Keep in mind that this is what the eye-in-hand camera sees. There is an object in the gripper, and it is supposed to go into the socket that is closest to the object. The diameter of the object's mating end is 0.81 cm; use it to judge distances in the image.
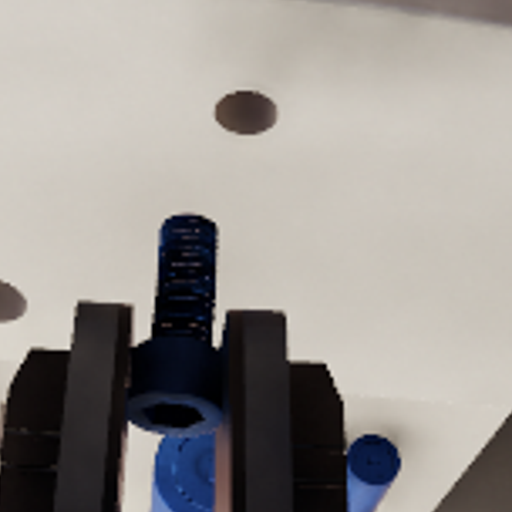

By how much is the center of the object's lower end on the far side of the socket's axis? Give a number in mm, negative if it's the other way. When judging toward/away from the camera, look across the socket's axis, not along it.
+4
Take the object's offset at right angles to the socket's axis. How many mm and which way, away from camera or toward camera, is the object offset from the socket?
4 mm away from the camera.
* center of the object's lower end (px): (189, 227)
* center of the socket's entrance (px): (246, 113)
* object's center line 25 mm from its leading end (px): (175, 394)
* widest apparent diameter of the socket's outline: 64 px
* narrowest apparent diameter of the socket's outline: 43 px
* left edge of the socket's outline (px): (214, 111)
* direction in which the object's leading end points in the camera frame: [0.06, -0.84, 0.53]
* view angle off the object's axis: 54°
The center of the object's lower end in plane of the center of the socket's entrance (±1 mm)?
no
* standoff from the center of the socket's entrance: 18 mm
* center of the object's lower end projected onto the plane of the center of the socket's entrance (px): (198, 129)
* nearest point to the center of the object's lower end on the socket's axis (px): (240, 213)
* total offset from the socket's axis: 8 mm
